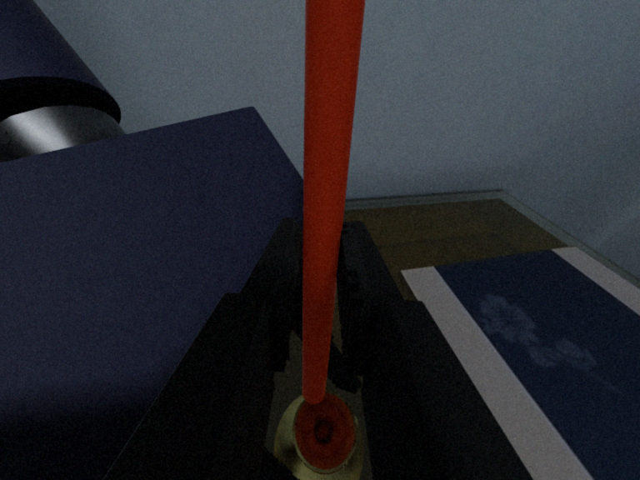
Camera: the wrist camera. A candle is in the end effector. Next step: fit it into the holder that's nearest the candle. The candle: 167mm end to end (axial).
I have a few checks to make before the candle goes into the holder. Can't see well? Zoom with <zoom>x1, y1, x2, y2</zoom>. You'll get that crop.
<zoom>220, 280, 420, 480</zoom>
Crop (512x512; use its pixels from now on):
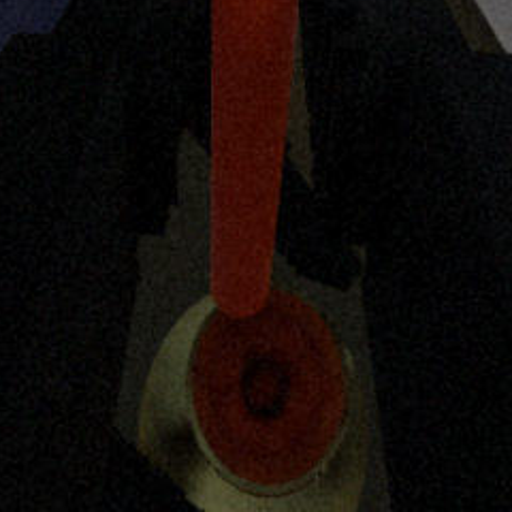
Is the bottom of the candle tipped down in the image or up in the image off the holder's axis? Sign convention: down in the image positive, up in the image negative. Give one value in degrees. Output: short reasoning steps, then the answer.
Bottom at [240, 286]
50 mm back along its center line: [249, 120]
If it were straight, that would be at [249, 185]
The difference has a component of 68.1 px up in the image
At about 7.0 px/mm, that's 68.1 / 7.0 = 9.7 mm
Its back end leans asin(9.7 / 50) = 11° that way, so its bottom points down in the image
Answer: +11
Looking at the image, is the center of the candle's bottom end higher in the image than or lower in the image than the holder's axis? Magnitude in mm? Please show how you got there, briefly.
Bottom at [240, 286], holder at [268, 377]
Gap along the axis ≈ 24.4 mm
Pushed straight in, it lands at [237, 316]
Its miss has a component of 60.8 px up in the image
Scale that way ≈ 5.75 px/mm
Offset = 60.8 / 5.75 = 10.6 mm
Answer: Higher, 10.6 mm
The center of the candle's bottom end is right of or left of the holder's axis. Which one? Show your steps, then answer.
Bottom at [240, 286], holder at [268, 377]
Gap along the axis ≈ 24.4 mm
Pushed straight in, it lands at [237, 316]
Its miss has a component of 31.3 px left
Scale that way ≈ 4.58 px/mm
Offset = 31.3 / 4.58 = 6.8 mm
Answer: Left
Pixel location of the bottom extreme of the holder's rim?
[269, 481]
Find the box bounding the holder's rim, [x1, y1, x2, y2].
[195, 291, 340, 481]
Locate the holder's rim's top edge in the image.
[267, 290]
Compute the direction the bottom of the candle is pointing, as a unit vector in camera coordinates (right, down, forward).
[-0.04, 0.85, 0.52]
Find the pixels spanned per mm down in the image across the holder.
6.1
